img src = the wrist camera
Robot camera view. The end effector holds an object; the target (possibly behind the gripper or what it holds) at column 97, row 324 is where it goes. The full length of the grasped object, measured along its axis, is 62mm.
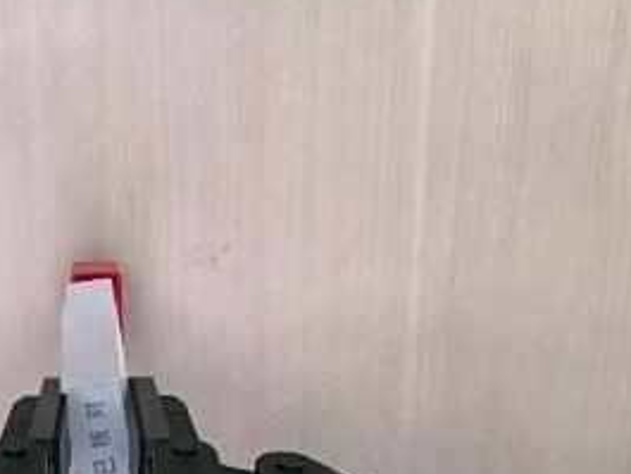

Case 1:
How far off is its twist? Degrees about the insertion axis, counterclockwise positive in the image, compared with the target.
+8

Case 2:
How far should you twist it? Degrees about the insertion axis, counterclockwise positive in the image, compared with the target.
-8

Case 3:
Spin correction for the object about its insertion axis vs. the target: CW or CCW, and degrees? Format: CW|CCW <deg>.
CW 8

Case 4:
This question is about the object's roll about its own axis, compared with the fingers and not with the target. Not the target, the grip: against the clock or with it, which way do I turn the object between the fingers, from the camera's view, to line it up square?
with

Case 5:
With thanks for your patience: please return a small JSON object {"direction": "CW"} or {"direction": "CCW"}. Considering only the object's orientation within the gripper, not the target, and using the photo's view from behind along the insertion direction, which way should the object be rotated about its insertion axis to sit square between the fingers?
{"direction": "CW"}

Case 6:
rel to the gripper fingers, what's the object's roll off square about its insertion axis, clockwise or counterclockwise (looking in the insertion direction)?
counterclockwise

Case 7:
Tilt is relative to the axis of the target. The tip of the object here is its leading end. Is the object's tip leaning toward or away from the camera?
It's leaning toward the camera.
